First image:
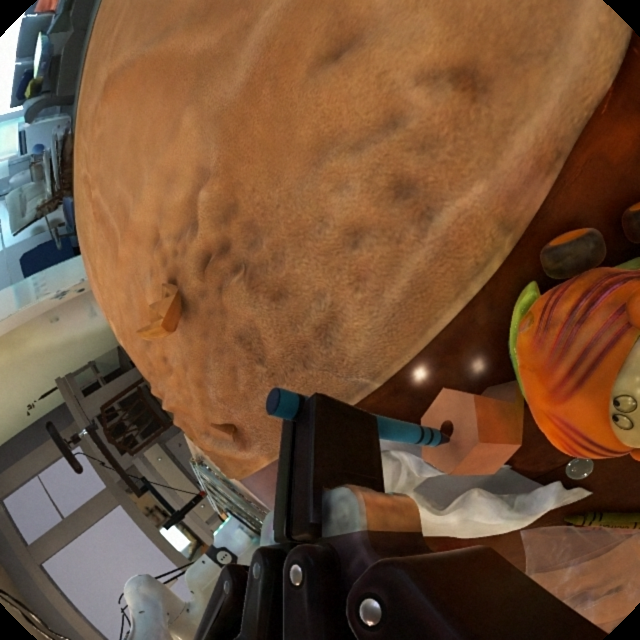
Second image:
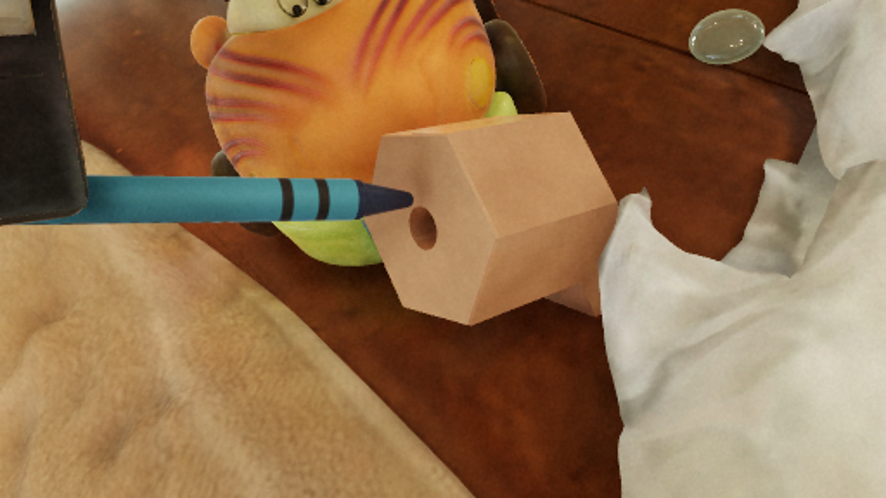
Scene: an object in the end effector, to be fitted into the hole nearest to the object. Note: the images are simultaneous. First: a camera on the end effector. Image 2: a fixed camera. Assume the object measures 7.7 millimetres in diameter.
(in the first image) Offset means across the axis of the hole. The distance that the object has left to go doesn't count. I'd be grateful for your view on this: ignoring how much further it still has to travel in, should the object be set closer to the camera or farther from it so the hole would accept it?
farther
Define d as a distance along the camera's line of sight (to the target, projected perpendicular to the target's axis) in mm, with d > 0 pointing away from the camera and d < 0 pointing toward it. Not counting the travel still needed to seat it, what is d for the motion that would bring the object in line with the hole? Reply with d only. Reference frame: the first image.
4.3
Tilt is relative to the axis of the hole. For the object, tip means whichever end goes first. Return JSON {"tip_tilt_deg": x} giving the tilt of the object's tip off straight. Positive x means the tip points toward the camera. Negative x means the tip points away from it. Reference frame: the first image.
{"tip_tilt_deg": -15}
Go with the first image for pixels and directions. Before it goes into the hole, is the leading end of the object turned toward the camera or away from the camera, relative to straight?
away
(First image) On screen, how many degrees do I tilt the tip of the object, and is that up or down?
2°, up
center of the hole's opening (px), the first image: [446, 429]
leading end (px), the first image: [448, 439]
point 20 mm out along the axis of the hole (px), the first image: [413, 424]
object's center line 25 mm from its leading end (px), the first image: [415, 434]
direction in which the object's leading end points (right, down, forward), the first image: [0.80, 0.37, 0.47]
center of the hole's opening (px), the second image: [422, 228]
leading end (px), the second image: [412, 199]
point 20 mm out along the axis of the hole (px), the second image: [336, 251]
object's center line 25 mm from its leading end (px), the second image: [284, 199]
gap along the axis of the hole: 2.2 mm
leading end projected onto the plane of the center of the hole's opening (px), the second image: [420, 197]
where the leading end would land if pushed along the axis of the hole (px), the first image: [451, 440]
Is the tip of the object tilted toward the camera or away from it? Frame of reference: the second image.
toward
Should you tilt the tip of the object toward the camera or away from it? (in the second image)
away
